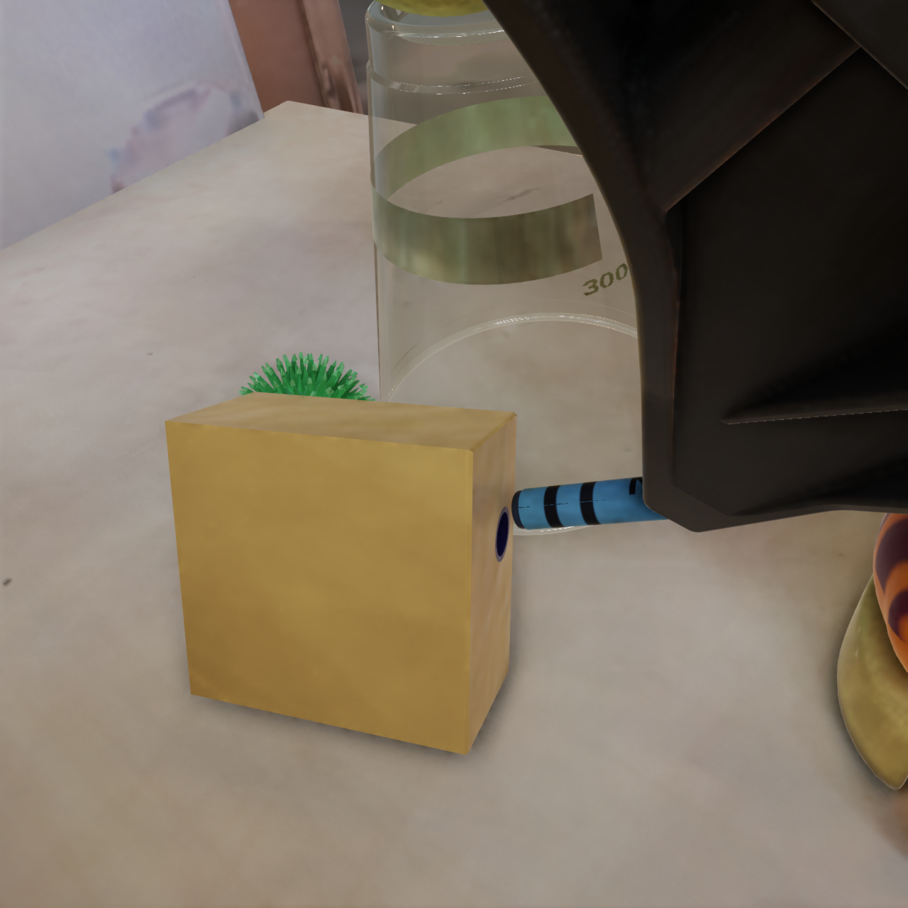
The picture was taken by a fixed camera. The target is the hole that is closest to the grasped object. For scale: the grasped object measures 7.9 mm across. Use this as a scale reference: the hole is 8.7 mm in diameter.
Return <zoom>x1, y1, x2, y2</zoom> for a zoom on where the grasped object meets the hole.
<zoom>450, 360, 680, 590</zoom>
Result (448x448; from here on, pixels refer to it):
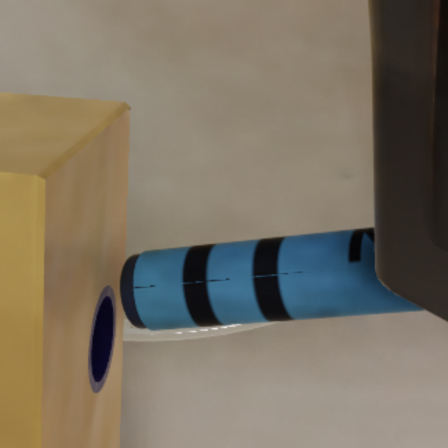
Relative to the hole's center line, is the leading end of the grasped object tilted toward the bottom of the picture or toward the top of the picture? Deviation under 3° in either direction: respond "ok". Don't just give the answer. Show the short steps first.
Leading end at x=134, y=292
20 mm back along its center line: x=330, y=274
If it were straight, that would be at x=339, y=316
The difference has a component of 38.7 px toward the top of the picture
At about 10.71 px/mm, that's 38.7 / 10.71 = 3.6 mm
Its tail end leans asin(3.6 / 20) = 10° that way, so its leading end points toward the bottom of the picture
So: down
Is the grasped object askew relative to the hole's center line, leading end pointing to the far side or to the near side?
far side
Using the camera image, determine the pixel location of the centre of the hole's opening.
x=102, y=339
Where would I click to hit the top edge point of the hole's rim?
x=107, y=296
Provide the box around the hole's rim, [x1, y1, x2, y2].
[91, 296, 113, 382]
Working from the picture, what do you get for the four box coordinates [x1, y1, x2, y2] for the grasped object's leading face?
[117, 254, 150, 329]
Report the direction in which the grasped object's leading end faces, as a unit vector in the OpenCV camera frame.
[-0.86, 0.12, 0.50]
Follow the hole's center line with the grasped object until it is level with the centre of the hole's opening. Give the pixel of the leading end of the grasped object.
x=104, y=288
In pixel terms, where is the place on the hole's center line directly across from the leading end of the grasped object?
x=132, y=343
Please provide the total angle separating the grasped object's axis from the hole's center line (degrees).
17
